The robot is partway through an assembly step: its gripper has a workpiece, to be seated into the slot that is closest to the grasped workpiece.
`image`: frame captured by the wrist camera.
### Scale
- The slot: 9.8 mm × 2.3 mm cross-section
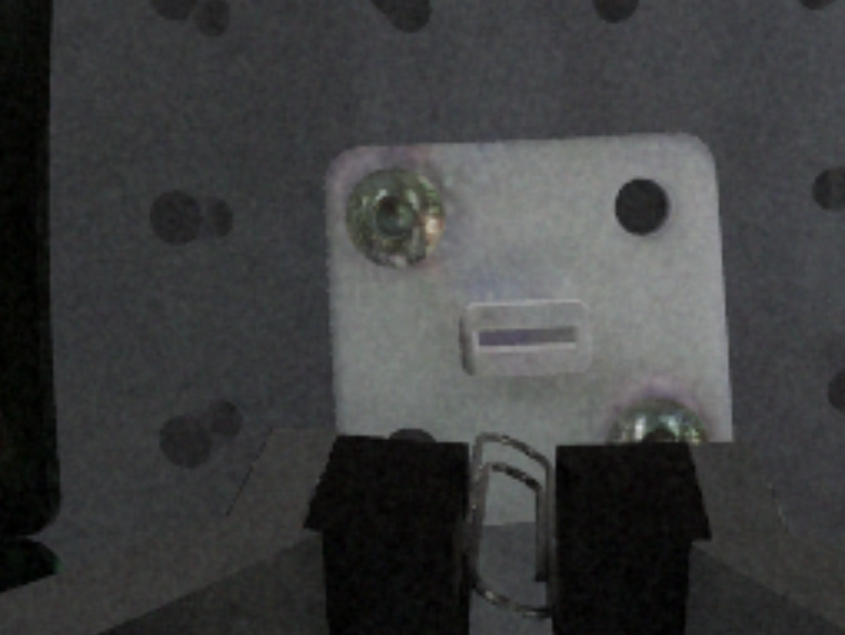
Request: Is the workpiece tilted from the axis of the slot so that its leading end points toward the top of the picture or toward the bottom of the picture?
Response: Up
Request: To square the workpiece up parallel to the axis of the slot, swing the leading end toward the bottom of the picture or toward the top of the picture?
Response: Down
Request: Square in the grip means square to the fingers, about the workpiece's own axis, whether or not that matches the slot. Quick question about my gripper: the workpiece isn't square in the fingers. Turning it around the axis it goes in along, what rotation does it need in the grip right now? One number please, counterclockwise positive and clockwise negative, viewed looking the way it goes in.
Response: 25°
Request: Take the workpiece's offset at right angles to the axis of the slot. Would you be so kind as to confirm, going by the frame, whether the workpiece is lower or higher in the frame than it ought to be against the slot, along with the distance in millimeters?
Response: Lower, 9 mm
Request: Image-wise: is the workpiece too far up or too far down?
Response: Too far down
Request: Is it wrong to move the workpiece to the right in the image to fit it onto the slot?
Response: No
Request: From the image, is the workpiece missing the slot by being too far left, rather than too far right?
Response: Yes
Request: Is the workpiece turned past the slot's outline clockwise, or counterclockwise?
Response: clockwise
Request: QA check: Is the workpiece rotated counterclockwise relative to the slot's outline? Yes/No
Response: No
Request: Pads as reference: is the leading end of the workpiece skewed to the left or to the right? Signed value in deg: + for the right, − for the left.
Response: 0
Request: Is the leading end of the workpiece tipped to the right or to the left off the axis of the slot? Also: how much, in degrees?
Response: 0°
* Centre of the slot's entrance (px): (525, 340)
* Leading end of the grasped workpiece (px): (516, 442)
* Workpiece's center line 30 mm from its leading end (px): (505, 577)
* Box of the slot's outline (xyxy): [473, 326, 577, 354]
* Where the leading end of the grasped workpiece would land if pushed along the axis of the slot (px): (517, 431)
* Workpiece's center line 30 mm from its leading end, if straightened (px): (506, 525)
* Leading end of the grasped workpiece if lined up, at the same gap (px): (524, 347)
